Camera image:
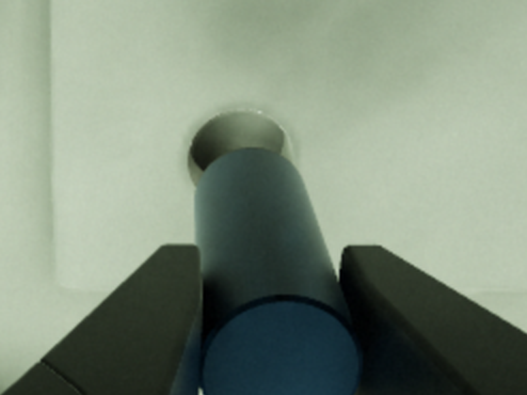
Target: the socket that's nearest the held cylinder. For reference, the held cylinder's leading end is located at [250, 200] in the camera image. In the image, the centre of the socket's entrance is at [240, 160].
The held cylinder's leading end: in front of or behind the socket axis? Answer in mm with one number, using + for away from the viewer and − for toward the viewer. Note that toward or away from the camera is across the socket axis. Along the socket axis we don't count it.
-2

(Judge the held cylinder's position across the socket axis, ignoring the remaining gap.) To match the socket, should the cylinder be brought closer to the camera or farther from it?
Farther
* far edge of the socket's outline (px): [250, 208]
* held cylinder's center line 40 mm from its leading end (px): [273, 328]
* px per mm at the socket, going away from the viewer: 5.8
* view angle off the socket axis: 17.8°
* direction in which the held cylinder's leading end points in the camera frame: [0.03, -0.22, 0.97]
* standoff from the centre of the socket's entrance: 25 mm
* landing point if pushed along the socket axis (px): [240, 149]
